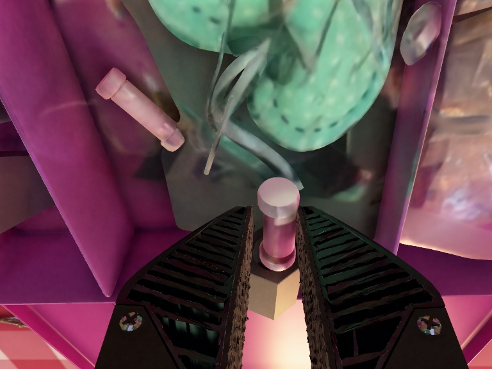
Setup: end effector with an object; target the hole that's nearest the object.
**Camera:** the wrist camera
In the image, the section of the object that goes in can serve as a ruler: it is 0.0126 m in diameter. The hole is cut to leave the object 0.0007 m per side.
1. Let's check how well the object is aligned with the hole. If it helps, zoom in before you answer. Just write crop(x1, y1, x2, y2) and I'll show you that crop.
crop(200, 190, 340, 330)
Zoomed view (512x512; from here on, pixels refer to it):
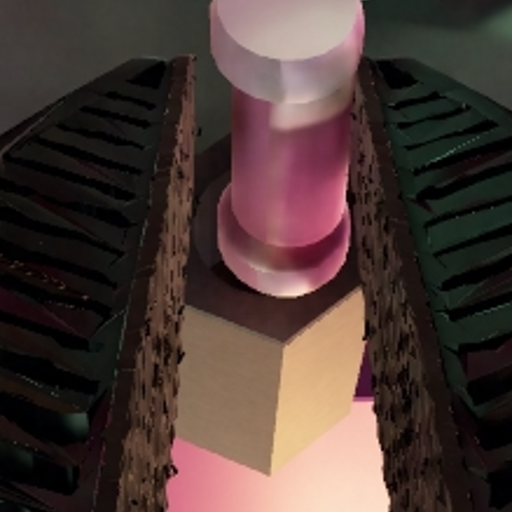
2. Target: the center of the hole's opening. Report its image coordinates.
[264, 227]
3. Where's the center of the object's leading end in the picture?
[282, 243]
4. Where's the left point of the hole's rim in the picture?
[192, 220]
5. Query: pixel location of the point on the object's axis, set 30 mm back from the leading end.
[302, 51]
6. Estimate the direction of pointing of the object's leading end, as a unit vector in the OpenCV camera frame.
[0.00, 0.65, 0.76]
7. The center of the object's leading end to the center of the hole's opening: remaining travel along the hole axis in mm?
1.3 mm
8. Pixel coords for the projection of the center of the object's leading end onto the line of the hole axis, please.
[264, 221]
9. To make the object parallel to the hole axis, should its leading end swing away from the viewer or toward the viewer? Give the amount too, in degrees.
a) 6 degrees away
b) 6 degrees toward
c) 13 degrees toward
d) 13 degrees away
a
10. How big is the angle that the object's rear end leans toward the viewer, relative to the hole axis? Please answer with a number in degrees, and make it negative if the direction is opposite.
-6
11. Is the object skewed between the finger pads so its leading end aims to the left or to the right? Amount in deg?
Left, 3 degrees
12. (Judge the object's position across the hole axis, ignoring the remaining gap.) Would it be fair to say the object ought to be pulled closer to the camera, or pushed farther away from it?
pushed
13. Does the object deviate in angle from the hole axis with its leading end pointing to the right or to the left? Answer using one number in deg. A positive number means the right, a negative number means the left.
0
